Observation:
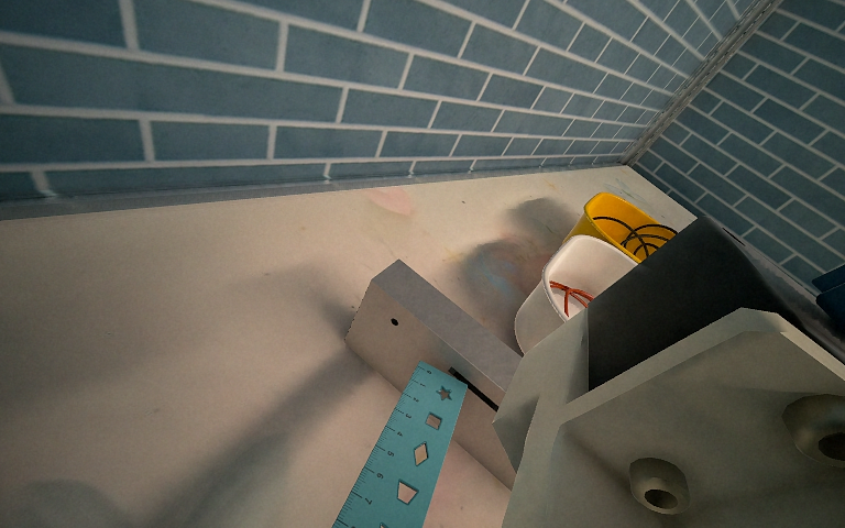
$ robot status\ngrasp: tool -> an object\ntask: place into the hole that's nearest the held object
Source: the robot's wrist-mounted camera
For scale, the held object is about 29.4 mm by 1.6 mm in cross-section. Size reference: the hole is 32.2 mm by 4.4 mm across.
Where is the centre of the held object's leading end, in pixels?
(443, 373)
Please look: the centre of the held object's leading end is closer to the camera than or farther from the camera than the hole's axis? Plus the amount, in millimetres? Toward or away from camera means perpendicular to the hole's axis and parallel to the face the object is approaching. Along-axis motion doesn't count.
0.9 mm closer
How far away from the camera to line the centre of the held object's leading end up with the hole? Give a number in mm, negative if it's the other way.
0.9
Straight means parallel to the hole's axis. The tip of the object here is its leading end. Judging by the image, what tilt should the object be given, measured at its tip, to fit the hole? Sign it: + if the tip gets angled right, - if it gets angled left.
9°
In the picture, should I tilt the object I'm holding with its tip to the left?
No
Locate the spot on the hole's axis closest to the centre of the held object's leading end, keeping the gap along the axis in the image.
(475, 397)
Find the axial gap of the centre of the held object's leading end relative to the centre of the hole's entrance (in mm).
3.4
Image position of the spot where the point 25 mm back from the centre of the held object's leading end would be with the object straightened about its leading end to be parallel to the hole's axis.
(420, 406)
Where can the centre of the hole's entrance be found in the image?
(477, 392)
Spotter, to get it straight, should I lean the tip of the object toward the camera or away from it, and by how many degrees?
Toward the camera, 7°
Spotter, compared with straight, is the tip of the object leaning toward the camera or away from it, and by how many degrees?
Away from the camera, 7°
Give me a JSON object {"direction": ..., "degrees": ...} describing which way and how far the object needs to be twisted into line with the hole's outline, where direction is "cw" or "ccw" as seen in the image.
{"direction": "cw", "degrees": 9}
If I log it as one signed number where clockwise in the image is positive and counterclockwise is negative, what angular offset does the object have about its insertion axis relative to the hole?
-9°
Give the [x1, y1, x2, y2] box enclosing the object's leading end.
[419, 359, 468, 386]
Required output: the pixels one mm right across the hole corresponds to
1.9
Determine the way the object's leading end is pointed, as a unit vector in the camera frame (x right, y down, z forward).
[0.34, -0.42, 0.84]
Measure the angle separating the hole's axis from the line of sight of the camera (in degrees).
52
